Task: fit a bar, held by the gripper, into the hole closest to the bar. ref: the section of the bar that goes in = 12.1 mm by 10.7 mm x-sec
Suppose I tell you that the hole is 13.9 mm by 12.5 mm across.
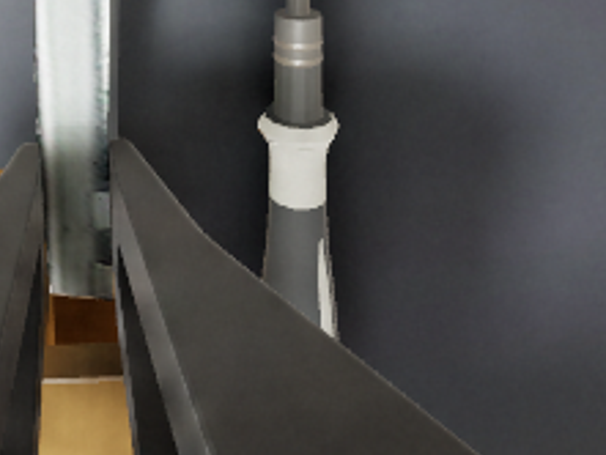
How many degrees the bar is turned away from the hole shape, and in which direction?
9° clockwise

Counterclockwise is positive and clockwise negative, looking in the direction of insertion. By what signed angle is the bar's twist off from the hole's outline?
-9°

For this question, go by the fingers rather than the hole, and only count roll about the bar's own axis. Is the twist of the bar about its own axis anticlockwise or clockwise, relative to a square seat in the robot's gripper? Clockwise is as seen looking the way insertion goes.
clockwise

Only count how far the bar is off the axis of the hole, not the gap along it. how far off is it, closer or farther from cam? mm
farther, 4.3 mm

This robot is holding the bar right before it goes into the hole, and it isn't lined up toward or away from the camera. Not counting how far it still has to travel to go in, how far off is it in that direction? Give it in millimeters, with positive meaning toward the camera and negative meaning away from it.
-4.3 mm

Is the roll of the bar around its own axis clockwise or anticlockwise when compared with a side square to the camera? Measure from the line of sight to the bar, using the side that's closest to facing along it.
clockwise

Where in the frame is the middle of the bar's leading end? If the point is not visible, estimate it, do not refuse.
(85, 276)

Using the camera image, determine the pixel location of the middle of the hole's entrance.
(87, 310)

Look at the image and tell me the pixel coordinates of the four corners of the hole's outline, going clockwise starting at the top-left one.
(50, 282), (124, 279), (129, 342), (46, 345)

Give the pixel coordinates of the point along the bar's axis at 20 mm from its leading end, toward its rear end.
(83, 165)

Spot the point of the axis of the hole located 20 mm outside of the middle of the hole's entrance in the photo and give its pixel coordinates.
(82, 197)

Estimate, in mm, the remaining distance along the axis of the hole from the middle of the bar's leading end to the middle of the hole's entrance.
2.9 mm

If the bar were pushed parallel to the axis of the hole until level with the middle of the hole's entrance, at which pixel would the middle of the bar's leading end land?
(86, 291)

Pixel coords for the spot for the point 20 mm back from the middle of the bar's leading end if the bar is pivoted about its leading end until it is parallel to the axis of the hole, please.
(81, 165)
